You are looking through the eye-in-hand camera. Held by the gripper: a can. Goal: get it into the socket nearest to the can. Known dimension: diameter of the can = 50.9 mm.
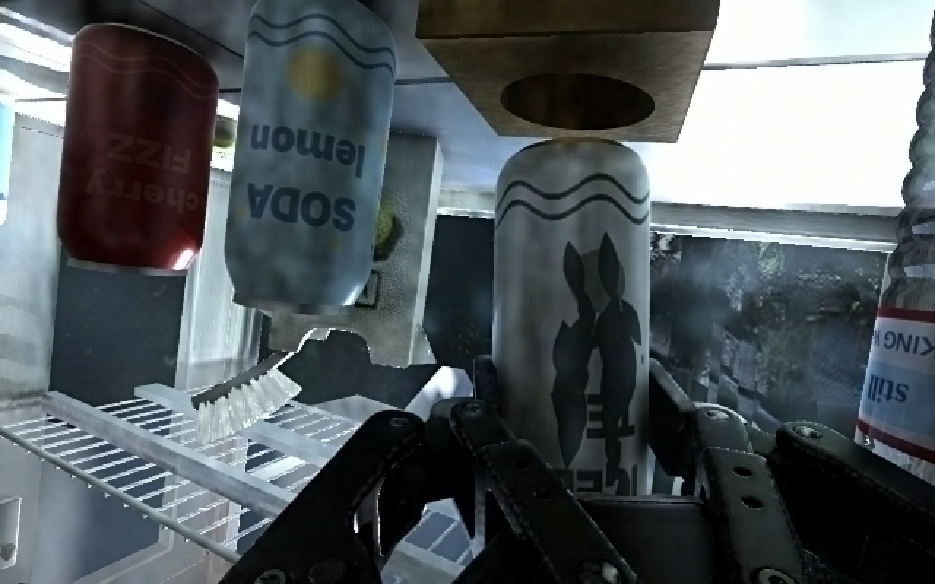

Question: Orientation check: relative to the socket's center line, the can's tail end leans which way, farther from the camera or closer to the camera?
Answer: Closer
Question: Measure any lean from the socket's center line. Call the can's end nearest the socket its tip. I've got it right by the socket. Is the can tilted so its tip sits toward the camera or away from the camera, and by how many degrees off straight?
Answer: Tip away from the camera, 3°
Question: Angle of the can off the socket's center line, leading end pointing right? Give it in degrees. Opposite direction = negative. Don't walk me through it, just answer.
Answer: -7
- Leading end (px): [570, 156]
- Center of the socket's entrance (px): [574, 106]
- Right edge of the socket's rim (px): [653, 111]
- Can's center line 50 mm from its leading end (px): [568, 302]
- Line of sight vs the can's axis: 72°
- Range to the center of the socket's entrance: 17.6 cm
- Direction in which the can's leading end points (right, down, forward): [0.02, -1.00, 0.03]
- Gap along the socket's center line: 17 mm
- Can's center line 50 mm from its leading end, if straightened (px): [549, 301]
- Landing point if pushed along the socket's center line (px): [578, 104]
